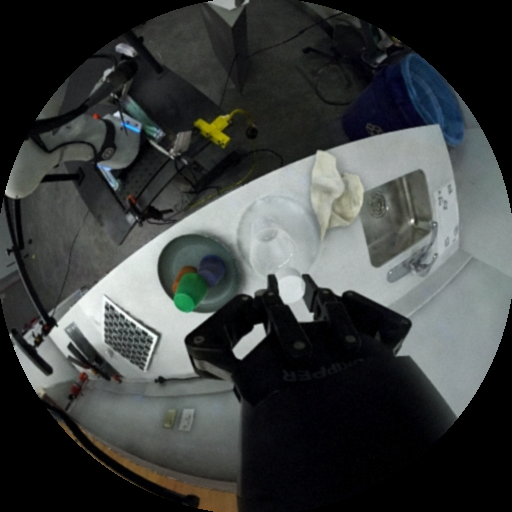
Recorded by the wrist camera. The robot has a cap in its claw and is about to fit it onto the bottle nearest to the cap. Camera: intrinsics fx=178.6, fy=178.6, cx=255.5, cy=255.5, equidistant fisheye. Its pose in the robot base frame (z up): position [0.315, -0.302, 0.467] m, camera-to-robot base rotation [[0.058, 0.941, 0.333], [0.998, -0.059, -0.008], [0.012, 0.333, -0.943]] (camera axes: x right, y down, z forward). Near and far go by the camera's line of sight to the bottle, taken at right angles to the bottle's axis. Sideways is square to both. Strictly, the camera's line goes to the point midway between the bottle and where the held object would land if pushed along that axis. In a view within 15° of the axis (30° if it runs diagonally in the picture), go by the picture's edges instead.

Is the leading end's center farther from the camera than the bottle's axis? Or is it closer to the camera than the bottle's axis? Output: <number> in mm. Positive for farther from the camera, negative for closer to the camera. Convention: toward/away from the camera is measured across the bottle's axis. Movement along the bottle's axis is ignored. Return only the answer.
-4.5
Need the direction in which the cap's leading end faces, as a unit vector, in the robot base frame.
[-0.02, 0.01, -1.00]
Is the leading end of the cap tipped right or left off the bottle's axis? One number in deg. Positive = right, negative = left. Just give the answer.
0.6
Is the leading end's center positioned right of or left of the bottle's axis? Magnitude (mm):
right, 4.6 mm
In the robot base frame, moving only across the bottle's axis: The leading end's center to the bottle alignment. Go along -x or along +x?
+x
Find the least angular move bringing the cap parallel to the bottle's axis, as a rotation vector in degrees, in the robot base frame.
[0, -1, 0]
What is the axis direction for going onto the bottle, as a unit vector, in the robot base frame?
[0.00, 0.00, -1.00]
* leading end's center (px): (287, 280)
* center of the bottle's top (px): (279, 270)
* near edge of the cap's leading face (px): (282, 268)
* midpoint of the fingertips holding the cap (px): (287, 283)
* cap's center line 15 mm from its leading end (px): (289, 288)
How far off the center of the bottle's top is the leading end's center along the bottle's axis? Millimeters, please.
Hard to tell from this far: roughly 22 to 44 mm. A closer look would settle it.
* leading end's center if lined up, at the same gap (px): (284, 286)
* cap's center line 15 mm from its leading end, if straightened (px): (289, 288)
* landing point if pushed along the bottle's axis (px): (281, 266)
